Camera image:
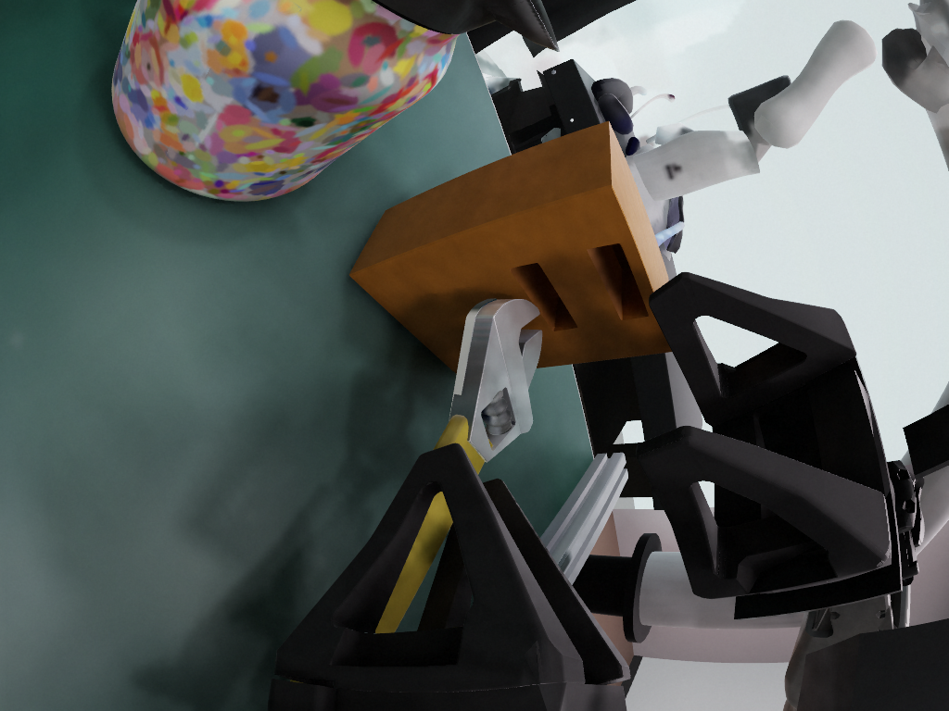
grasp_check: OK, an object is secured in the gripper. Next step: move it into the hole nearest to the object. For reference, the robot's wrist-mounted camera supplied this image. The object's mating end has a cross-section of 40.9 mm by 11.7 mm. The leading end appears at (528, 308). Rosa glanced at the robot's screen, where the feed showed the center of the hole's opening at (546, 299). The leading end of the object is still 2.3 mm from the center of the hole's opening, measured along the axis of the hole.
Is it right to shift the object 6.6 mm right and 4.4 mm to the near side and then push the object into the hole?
No. Swing the object's tail end 13° right and 3° to the far side, pivoting on its leading end. Roll it 4° counterclockwise, as seen from its tail end. Then make that move, and push it straight in.
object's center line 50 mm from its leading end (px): (475, 405)
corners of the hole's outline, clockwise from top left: (508, 269), (537, 261), (578, 327), (553, 331)
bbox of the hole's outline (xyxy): [508, 261, 578, 331]
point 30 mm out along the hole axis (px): (535, 362)
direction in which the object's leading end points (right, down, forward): [0.44, -0.74, 0.51]
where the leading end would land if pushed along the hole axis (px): (529, 303)
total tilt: 13°
